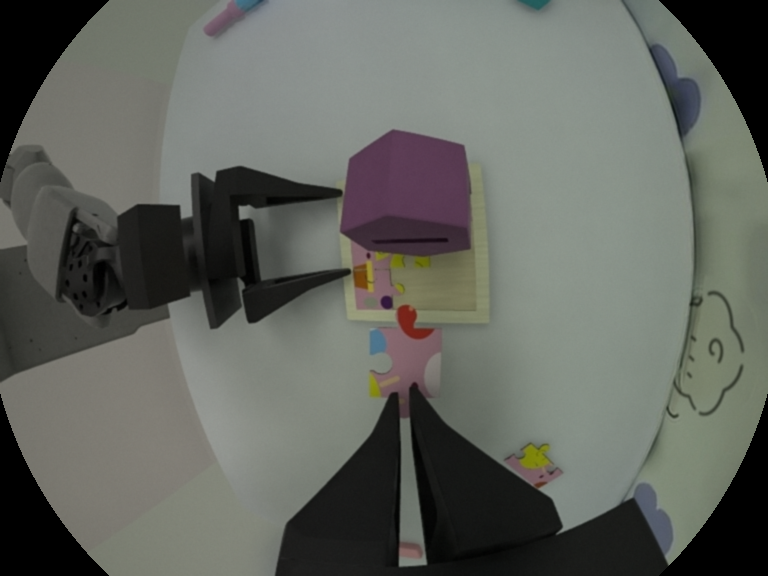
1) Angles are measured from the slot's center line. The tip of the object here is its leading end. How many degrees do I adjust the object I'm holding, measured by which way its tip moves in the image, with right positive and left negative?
4°
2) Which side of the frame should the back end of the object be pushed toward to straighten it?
Left
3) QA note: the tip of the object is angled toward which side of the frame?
Left
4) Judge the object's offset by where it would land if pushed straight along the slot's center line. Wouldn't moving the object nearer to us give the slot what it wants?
No
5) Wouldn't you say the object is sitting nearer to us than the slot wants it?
Yes
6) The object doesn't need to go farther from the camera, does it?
Yes, it does.
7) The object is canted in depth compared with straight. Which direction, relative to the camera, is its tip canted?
Toward the camera
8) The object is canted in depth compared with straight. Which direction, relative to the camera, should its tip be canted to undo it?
Away from the camera
